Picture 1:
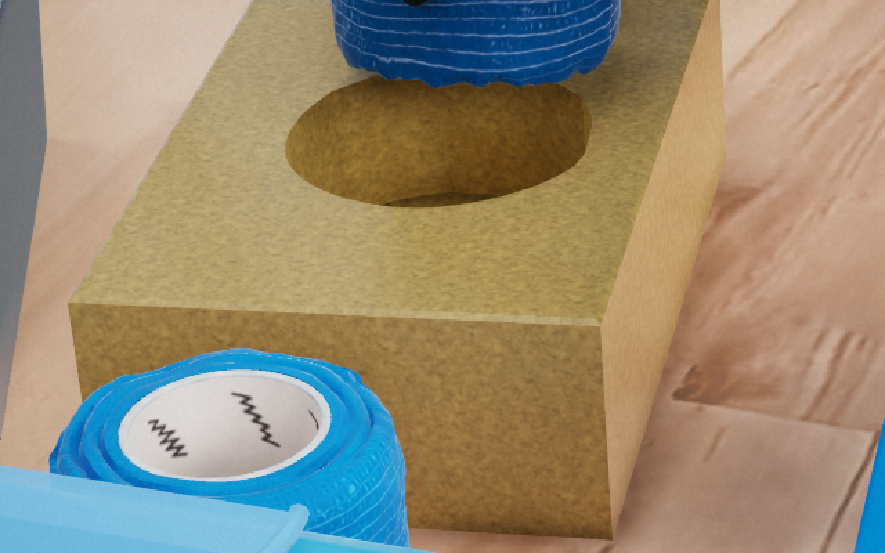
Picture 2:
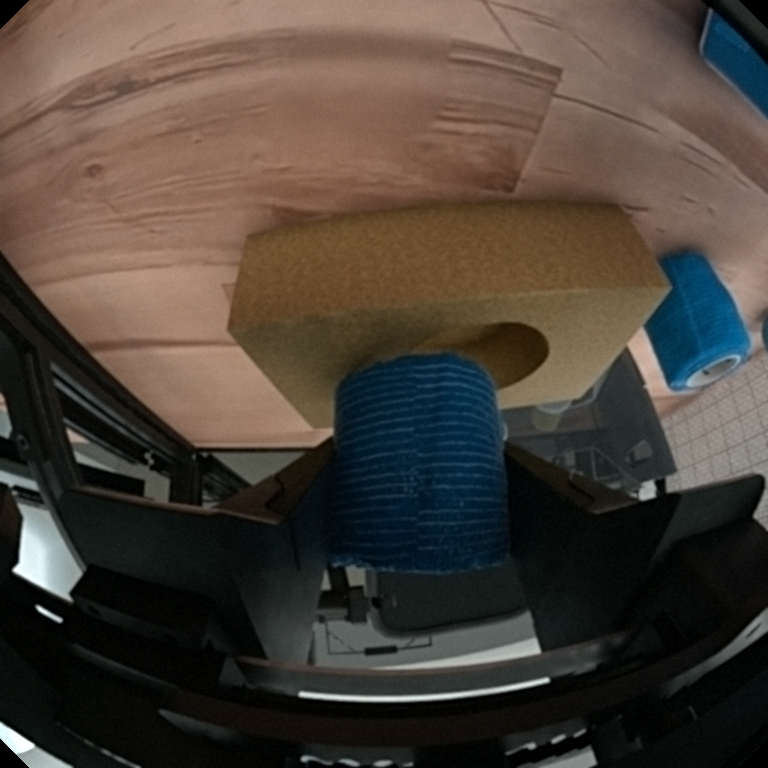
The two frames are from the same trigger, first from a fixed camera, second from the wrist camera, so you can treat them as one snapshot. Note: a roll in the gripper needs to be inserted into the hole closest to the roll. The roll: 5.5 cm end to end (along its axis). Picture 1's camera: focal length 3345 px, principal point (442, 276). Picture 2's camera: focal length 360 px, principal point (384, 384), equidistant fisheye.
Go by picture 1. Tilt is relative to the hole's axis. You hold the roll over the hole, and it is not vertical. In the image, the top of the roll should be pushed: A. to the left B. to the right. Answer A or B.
A

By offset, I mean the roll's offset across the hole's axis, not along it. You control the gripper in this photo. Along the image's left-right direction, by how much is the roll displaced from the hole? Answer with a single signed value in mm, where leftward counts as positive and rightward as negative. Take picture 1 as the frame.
-7.8 mm

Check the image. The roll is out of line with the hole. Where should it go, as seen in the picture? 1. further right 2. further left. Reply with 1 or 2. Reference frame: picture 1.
2

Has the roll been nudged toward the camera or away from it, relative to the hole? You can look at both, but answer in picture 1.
Away from it

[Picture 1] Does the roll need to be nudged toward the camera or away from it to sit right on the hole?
Toward it

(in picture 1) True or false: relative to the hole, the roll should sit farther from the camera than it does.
False

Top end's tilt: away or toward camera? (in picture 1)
away

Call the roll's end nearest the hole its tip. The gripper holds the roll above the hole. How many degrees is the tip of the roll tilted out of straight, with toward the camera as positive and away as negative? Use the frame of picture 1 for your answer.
+4.2°

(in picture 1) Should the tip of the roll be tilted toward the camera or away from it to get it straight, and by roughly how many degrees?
Away from the camera, 4.2°
